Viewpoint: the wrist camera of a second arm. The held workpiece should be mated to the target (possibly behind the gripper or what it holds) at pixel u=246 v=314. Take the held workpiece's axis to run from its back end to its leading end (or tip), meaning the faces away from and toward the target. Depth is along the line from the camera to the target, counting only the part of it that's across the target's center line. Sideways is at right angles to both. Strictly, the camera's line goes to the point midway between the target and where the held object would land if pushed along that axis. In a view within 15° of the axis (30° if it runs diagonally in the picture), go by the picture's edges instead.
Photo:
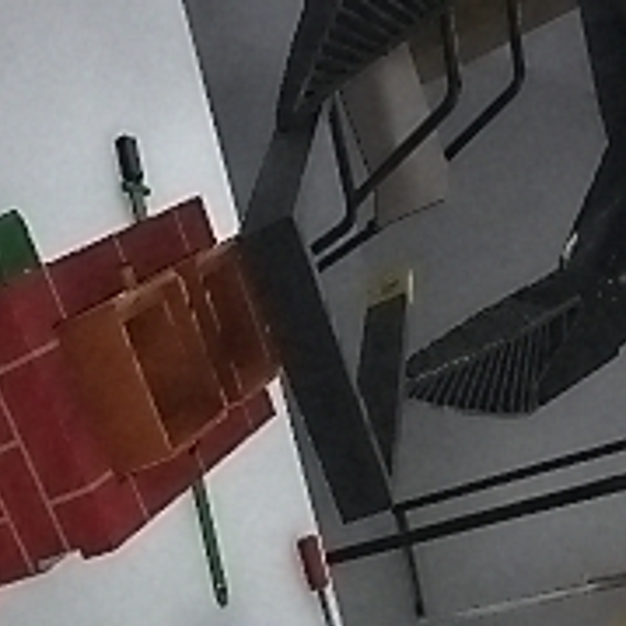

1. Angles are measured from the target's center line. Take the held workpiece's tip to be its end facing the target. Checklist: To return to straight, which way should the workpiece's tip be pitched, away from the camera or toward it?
The tip should be pitched 11° away from the camera.

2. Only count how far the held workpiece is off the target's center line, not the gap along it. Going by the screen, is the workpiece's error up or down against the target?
The error is up on the screen.
